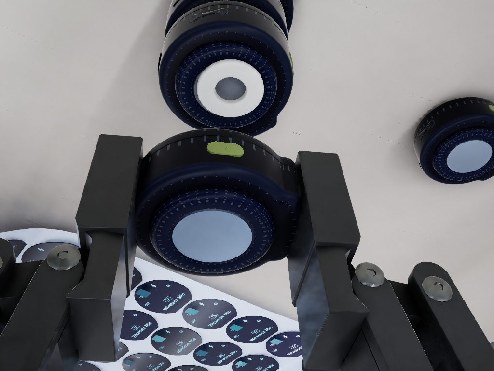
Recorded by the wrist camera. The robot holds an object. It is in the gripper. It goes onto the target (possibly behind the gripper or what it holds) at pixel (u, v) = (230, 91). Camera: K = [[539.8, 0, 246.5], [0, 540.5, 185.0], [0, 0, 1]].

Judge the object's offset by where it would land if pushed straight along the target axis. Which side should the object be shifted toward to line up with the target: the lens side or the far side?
the lens side
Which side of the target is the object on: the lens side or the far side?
the far side
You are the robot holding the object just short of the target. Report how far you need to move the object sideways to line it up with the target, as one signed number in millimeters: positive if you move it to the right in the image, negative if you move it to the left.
+2.3 mm
